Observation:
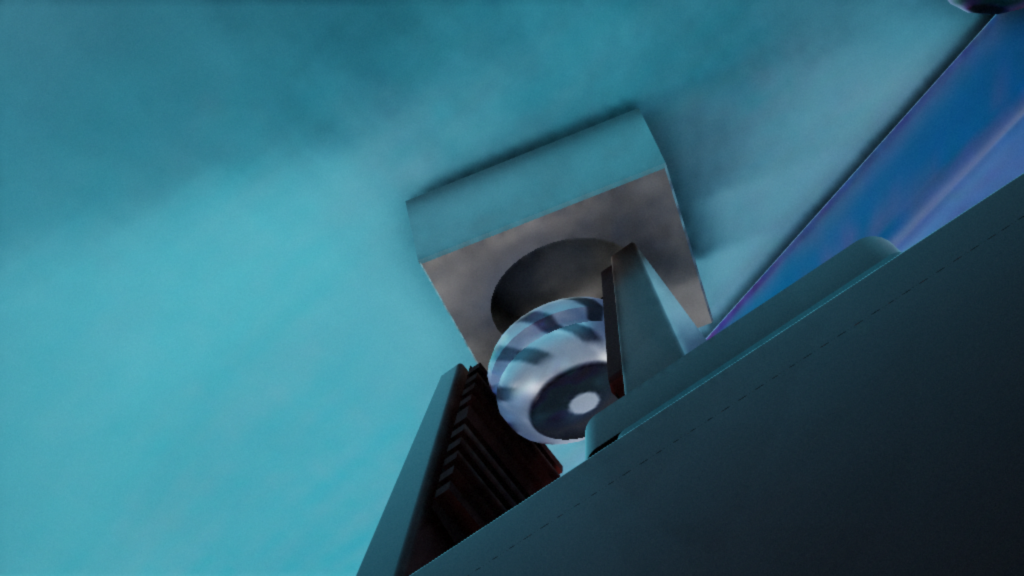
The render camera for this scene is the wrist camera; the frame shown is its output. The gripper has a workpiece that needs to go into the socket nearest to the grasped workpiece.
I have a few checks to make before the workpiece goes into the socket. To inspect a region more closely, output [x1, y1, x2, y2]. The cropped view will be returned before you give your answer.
[390, 160, 710, 480]
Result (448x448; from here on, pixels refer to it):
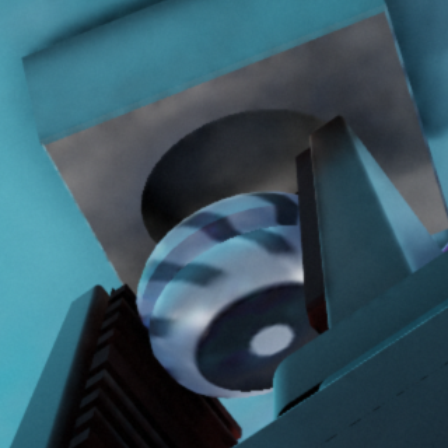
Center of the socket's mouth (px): x=248, y=191
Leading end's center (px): x=234, y=254
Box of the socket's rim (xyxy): [141, 109, 353, 266]
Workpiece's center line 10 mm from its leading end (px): x=265, y=325
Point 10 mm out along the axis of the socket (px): x=271, y=259
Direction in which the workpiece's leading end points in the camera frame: [-0.28, -0.67, 0.69]
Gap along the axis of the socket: 8.4 mm
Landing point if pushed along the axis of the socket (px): x=216, y=197
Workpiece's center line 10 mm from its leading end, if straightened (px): x=257, y=327
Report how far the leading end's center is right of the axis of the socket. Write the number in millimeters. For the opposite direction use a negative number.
-3.5
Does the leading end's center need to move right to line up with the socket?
Yes
